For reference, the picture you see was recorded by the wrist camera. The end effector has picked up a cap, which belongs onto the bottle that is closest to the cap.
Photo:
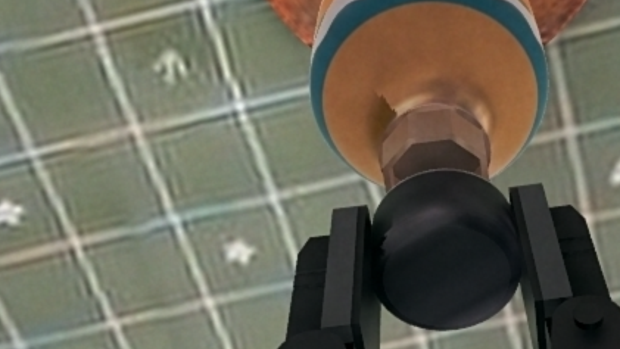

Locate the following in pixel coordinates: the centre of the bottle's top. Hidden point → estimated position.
(437, 181)

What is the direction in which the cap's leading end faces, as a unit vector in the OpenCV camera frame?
[-0.07, -0.49, 0.87]

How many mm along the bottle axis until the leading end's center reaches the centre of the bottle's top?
12.4 mm

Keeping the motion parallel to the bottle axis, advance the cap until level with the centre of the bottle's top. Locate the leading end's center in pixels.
(440, 192)

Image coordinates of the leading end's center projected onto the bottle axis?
(439, 211)

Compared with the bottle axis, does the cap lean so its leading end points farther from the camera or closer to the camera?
closer

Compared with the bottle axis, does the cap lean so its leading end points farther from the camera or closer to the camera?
closer

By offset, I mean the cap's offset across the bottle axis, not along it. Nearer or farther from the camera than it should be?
farther

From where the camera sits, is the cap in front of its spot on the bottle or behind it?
behind

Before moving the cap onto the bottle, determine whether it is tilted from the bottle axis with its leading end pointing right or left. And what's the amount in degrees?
0°

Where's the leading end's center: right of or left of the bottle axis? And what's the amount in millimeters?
right, 0.5 mm
